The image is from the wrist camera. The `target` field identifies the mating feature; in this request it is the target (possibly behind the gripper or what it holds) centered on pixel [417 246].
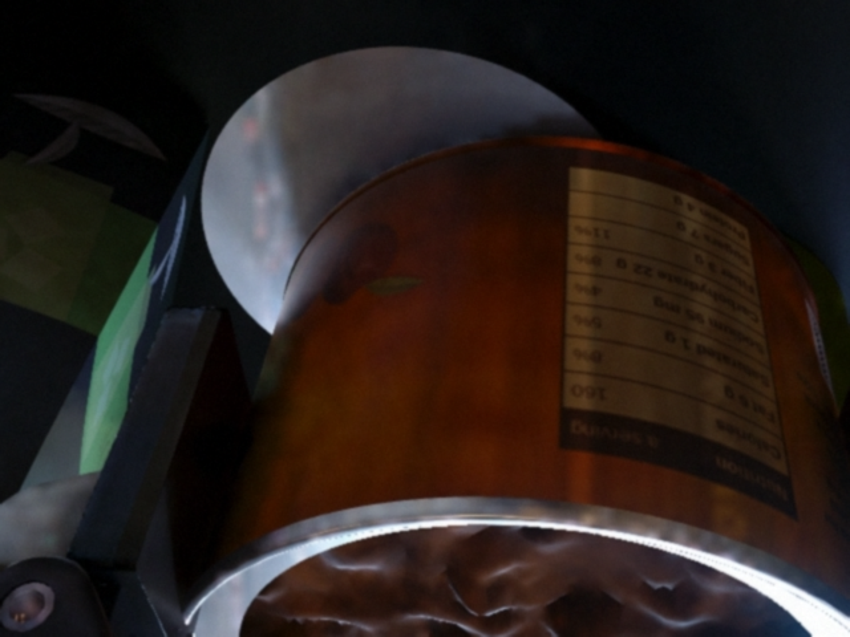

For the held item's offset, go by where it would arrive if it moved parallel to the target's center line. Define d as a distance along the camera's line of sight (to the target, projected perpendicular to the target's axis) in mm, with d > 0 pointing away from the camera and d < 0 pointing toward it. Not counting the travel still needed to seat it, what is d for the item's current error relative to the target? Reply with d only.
10.6
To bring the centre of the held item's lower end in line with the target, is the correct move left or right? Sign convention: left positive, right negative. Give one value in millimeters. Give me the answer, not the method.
+22.2
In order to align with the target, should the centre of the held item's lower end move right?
No
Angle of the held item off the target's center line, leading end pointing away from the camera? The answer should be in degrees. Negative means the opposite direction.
-1
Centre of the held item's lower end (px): [541, 353]
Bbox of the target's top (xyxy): [201, 47, 641, 394]
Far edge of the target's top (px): [407, 393]
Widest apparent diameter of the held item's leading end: 535 px
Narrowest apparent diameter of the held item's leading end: 370 px
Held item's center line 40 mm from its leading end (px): [530, 569]
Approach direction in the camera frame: [0.13, -0.69, 0.72]
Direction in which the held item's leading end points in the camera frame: [0.12, -0.70, 0.70]
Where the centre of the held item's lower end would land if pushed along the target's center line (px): [543, 310]
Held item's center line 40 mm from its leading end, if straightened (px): [528, 566]
